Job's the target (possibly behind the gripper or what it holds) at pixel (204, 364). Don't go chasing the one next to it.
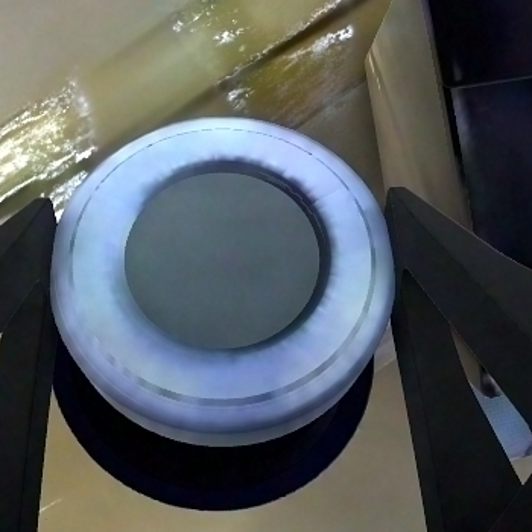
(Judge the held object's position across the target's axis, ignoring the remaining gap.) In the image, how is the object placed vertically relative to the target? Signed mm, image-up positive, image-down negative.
+20 mm
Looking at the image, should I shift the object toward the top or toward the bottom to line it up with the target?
Shift it toward the bottom of the image.
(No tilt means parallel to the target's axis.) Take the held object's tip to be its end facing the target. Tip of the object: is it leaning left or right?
Left.
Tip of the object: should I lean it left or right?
Right.
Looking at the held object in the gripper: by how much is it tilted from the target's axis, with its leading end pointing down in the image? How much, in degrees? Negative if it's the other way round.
29
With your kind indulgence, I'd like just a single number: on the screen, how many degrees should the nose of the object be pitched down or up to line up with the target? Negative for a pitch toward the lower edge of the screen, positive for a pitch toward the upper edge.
+29°
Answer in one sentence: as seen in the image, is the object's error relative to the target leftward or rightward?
Its error is rightward.
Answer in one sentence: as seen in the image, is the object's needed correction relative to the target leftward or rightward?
Its needed correction is leftward.
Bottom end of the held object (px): (222, 287)
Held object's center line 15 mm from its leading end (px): (221, 253)
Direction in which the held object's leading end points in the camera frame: [0.00, 0.62, 0.79]
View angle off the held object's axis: 22 degrees
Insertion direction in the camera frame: [0.09, 0.15, 0.98]
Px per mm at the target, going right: 4.5
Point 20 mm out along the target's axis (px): (190, 387)
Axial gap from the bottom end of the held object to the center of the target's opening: 21 mm
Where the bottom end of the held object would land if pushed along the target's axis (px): (233, 275)
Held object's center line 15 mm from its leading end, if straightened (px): (212, 298)
